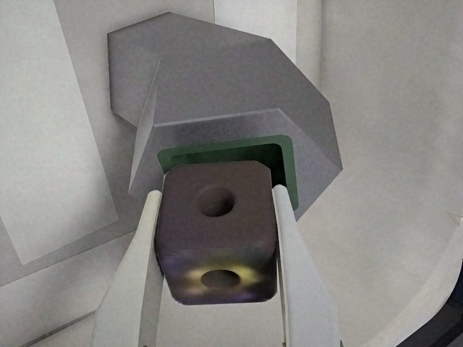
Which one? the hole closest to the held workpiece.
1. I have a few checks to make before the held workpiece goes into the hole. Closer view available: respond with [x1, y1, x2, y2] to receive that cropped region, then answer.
[70, 77, 340, 347]
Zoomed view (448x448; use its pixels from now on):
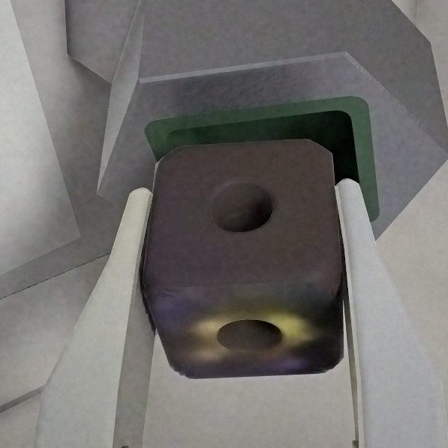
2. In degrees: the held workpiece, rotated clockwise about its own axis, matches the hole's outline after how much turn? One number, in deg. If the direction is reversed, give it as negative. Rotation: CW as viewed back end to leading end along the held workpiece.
-5
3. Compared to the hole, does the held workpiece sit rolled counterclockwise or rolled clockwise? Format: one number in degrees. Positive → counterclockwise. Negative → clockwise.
-5
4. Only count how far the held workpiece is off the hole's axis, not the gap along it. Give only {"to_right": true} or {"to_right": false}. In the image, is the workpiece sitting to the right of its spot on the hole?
{"to_right": false}
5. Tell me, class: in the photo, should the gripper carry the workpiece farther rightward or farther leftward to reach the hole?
It should carry it farther rightward.
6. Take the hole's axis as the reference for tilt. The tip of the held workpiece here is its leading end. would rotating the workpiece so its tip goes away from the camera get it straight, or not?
no
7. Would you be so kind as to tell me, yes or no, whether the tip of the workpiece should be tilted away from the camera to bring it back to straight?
No
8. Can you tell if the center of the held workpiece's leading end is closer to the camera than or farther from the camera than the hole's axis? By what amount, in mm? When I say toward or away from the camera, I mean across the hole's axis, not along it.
Closer, 3.3 mm
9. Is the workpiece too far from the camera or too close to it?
Too close to the camera, by 3.3 mm.
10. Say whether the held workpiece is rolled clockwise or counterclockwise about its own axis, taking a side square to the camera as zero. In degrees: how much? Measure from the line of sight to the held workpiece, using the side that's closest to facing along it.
Counterclockwise, 6°
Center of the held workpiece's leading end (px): [250, 192]
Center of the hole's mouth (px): [270, 176]
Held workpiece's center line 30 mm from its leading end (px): [249, 316]
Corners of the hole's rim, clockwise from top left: [162, 131], [350, 108], [363, 215], [204, 232]
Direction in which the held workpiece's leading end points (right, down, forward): [-0.01, -0.74, 0.67]
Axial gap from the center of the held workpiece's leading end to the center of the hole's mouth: 6.5 mm
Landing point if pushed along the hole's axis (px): [250, 167]
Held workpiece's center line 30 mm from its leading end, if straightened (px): [251, 322]
